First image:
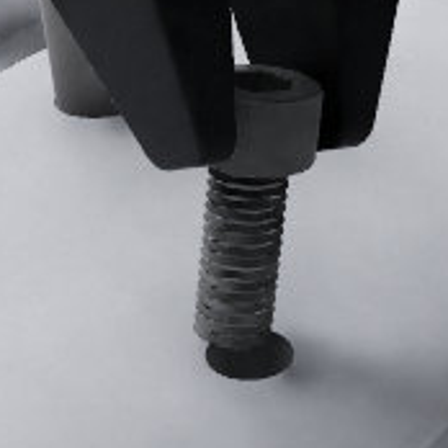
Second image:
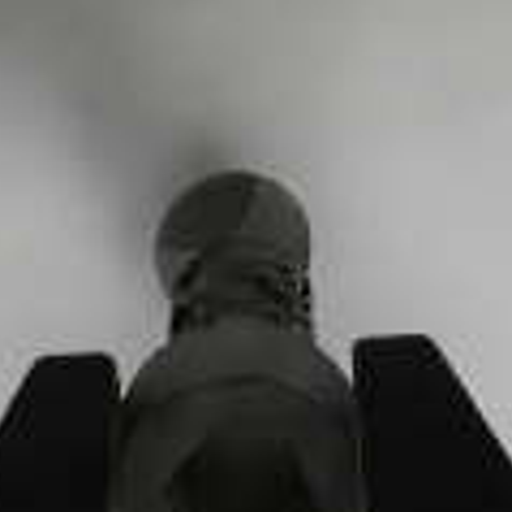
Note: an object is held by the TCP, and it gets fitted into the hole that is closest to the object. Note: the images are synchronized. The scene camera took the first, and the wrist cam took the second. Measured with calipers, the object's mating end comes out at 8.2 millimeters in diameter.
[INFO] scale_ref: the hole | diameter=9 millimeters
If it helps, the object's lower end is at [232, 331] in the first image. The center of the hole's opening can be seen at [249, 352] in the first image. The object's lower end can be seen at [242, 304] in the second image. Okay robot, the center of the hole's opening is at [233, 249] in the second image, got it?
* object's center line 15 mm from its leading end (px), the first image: [245, 202]
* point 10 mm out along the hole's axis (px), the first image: [240, 271]
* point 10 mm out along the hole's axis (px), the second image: [272, 304]
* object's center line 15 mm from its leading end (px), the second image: [241, 400]
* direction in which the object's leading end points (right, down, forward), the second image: [0.06, -0.18, 0.98]
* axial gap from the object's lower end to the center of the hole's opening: 1.1 mm
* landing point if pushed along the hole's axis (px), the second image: [238, 298]
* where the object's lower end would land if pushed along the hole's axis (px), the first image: [233, 340]

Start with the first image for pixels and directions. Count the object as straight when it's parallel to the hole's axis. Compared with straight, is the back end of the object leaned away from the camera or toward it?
Away from the camera

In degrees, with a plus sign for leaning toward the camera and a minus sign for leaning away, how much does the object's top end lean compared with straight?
-7°

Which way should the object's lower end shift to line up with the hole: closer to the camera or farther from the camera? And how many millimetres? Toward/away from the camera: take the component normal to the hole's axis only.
2.5 mm closer

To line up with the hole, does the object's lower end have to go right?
yes

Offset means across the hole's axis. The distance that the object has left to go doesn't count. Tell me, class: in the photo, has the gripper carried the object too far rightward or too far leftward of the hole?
It has carried it too far leftward.

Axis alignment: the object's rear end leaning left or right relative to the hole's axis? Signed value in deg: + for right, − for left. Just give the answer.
+11

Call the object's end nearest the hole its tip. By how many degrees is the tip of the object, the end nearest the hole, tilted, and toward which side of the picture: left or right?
11° to the left

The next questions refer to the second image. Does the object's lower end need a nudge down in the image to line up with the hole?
no

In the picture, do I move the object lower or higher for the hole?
Move it higher in the picture.
